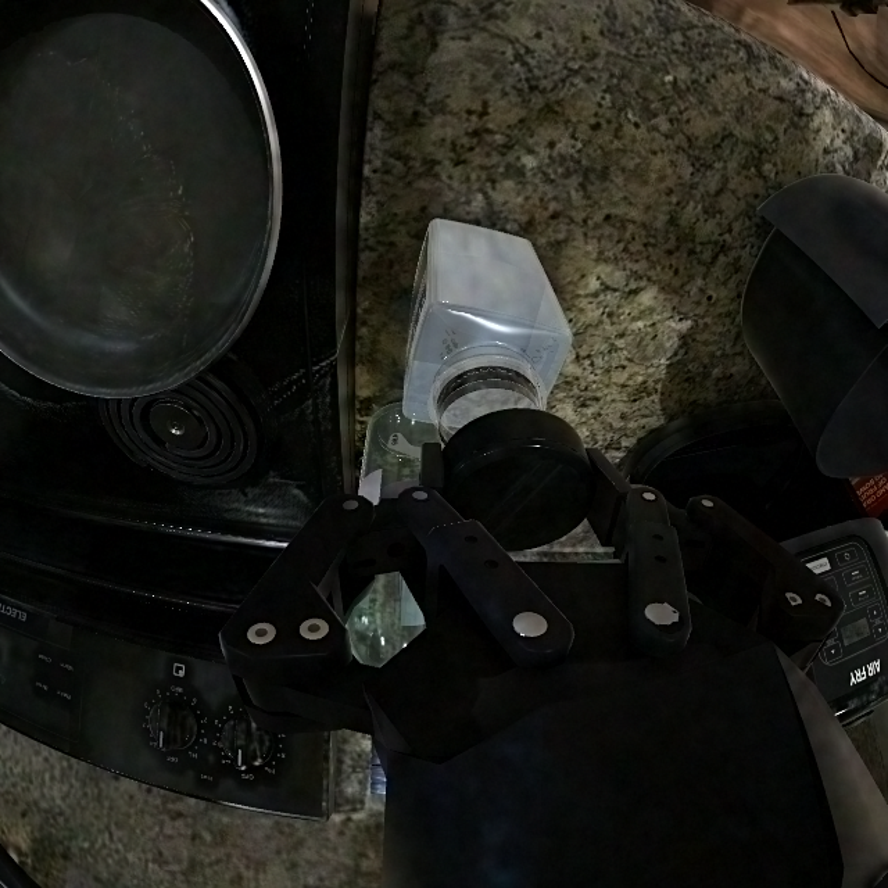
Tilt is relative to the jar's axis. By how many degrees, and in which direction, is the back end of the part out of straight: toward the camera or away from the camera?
6°, toward the camera
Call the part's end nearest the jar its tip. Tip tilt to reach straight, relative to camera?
6° toward the camera.
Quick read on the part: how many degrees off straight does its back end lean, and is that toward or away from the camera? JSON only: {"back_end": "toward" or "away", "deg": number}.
{"back_end": "toward", "deg": 6}
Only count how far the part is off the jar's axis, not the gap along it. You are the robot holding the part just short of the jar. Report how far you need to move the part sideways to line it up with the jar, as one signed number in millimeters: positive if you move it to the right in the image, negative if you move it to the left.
-6.6 mm
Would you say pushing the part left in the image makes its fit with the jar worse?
No
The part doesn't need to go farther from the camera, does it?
Yes, it does.
